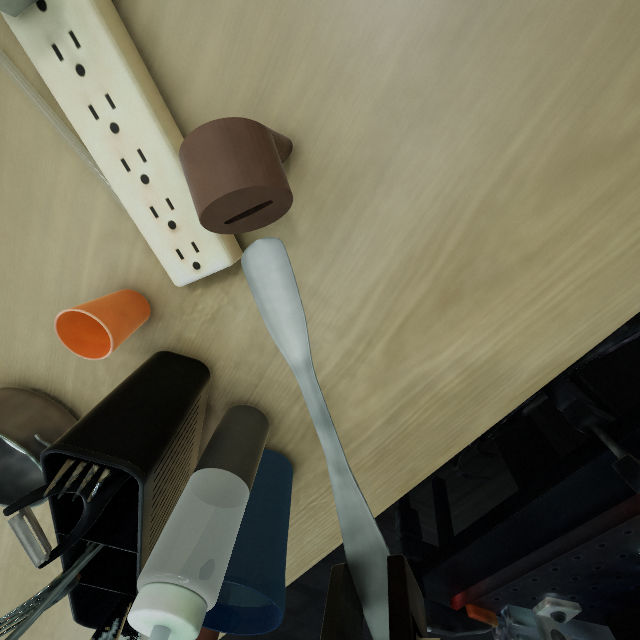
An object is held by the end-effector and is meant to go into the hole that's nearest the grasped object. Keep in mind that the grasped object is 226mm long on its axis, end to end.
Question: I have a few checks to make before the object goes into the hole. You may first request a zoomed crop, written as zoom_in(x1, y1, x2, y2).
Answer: zoom_in(80, 130, 390, 440)
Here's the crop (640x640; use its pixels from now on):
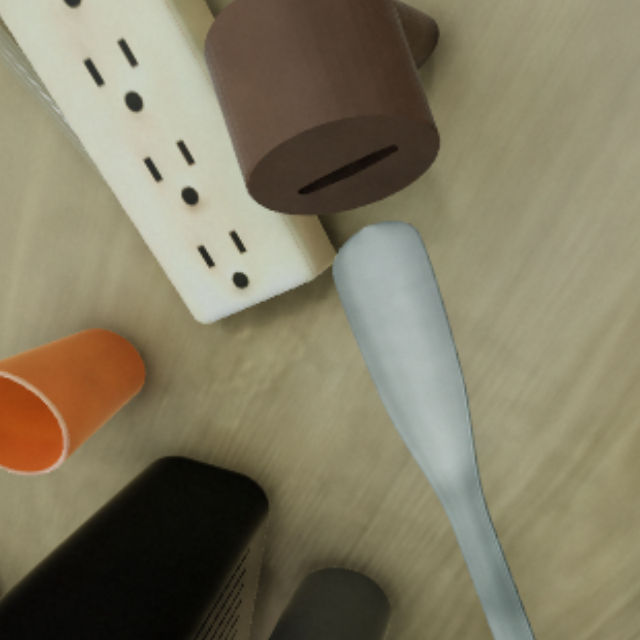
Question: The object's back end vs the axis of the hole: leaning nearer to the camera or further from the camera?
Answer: nearer
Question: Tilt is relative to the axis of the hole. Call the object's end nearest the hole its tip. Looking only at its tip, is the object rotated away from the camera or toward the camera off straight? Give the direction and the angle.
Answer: Away from the camera, 2°
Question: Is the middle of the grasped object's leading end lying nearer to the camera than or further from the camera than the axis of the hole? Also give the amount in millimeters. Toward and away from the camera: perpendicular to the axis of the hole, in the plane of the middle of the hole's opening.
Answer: nearer, 4.1 mm
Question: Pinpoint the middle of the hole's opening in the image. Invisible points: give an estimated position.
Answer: (347, 171)
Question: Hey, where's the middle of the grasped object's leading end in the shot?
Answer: (366, 227)
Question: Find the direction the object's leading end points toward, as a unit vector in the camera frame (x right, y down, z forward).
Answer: [-0.34, -0.94, 0.08]
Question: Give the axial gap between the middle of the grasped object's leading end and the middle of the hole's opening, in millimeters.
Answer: 15.4 mm
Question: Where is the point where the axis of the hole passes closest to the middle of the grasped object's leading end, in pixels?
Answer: (368, 234)
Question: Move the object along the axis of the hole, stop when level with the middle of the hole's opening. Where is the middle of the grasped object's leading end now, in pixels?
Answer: (345, 163)
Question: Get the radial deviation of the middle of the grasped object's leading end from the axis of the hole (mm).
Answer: 4.1 mm
